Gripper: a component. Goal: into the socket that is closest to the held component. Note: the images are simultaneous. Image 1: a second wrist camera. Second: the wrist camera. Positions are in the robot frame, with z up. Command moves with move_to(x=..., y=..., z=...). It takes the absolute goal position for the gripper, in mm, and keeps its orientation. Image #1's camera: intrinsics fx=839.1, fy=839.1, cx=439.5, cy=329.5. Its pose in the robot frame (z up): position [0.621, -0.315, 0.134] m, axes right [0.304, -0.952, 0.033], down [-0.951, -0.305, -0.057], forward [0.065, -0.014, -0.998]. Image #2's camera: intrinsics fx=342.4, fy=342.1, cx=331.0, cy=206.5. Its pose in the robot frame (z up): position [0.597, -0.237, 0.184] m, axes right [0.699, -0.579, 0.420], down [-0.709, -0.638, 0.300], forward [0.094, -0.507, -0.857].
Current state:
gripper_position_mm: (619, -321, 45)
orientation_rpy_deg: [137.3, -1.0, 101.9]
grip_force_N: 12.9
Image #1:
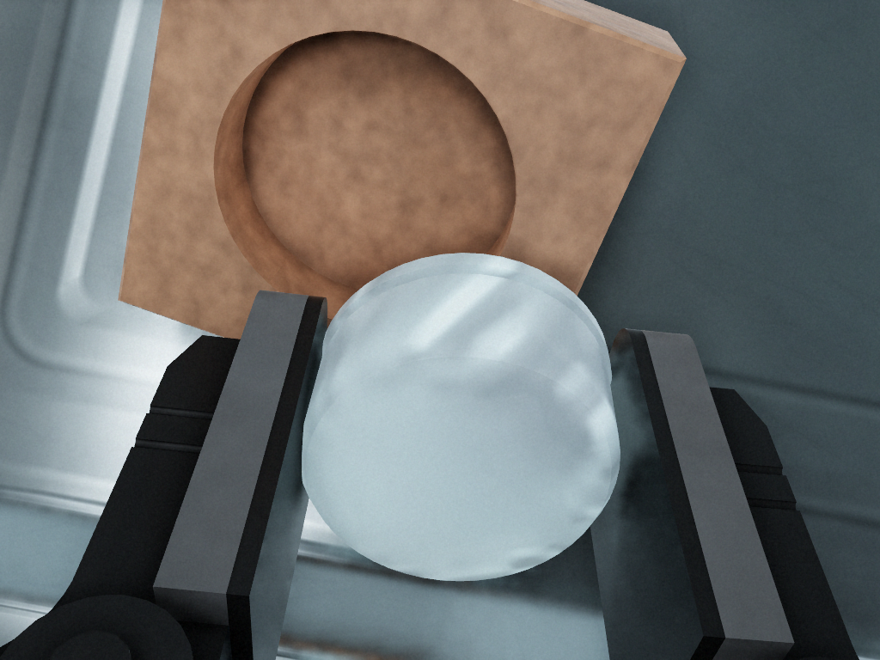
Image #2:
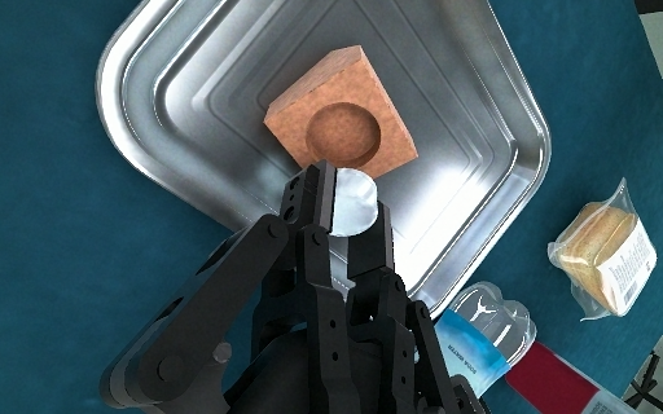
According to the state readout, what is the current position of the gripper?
(619, -321, 45)
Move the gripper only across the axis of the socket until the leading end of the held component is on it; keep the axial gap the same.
move_to(x=629, y=-303, z=51)
